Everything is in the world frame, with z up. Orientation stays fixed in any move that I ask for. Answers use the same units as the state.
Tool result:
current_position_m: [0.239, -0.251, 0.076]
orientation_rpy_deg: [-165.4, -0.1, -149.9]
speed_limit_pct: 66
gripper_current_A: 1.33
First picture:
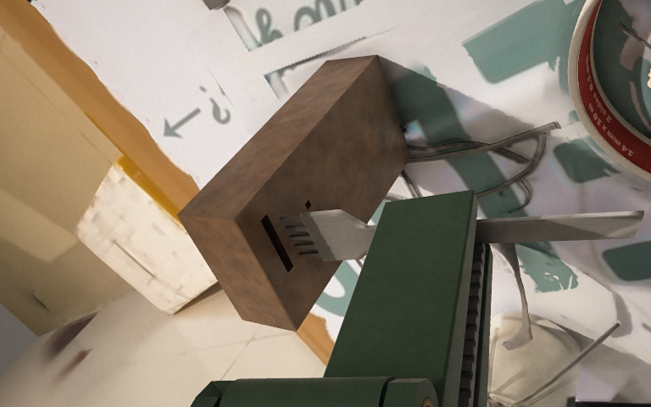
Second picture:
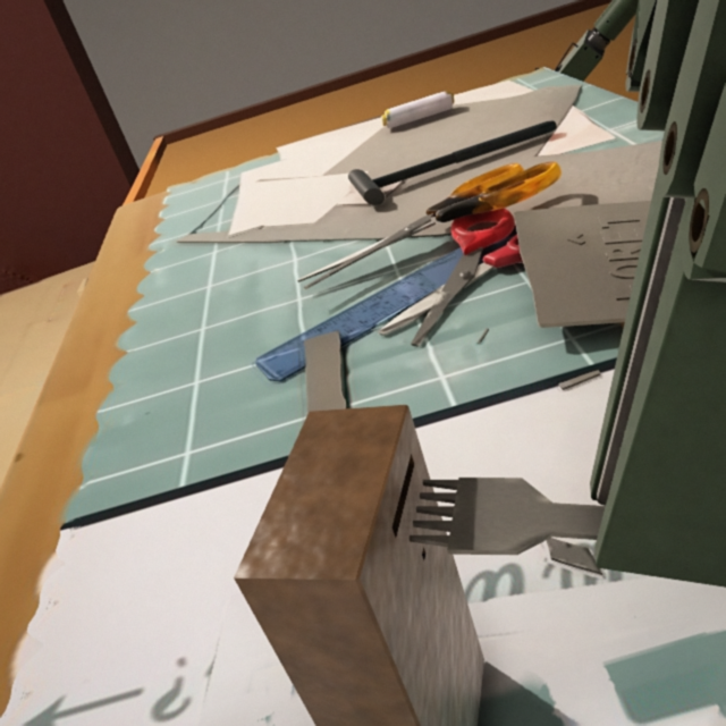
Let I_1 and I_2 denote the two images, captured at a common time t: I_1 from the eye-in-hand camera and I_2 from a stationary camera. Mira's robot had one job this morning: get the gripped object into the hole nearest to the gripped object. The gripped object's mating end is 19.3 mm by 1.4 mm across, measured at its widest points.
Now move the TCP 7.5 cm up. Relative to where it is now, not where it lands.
[0.000, 0.000, 0.075]
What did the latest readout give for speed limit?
66%
